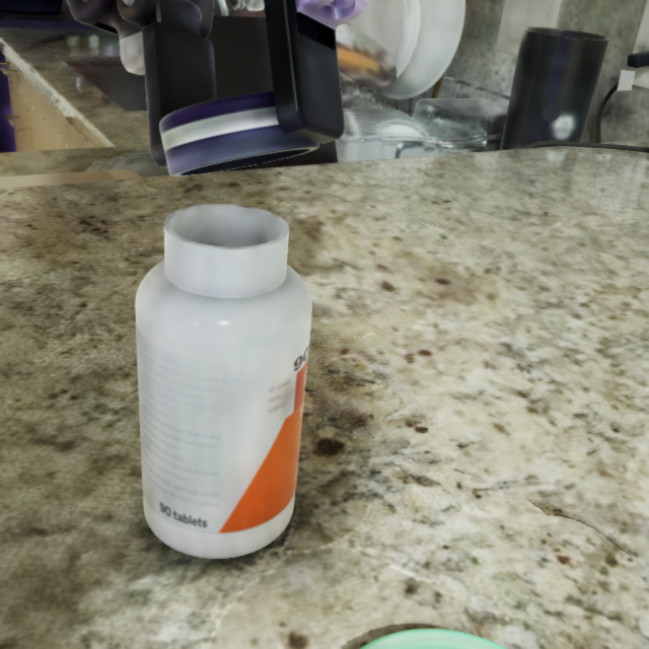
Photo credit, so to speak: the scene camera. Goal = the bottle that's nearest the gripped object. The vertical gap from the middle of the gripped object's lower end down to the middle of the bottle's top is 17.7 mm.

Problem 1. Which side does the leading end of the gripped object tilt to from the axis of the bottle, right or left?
right
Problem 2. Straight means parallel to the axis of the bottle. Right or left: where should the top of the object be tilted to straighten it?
right
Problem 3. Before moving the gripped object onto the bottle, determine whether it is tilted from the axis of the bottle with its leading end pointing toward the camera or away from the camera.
toward
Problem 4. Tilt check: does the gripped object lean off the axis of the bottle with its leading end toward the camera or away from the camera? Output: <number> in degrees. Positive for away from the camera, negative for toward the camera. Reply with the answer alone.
-20.2
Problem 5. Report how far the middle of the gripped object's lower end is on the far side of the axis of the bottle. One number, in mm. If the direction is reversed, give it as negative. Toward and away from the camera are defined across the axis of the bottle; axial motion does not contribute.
0.2
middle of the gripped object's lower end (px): (245, 162)
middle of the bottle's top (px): (227, 224)
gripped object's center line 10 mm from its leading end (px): (237, 124)
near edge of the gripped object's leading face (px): (239, 158)
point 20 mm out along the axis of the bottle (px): (229, 153)
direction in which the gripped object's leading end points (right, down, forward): [0.19, 0.97, 0.18]
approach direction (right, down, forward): [-0.09, 0.87, 0.48]
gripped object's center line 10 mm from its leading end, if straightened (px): (247, 124)
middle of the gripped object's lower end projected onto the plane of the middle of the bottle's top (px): (243, 225)
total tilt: 24.3°
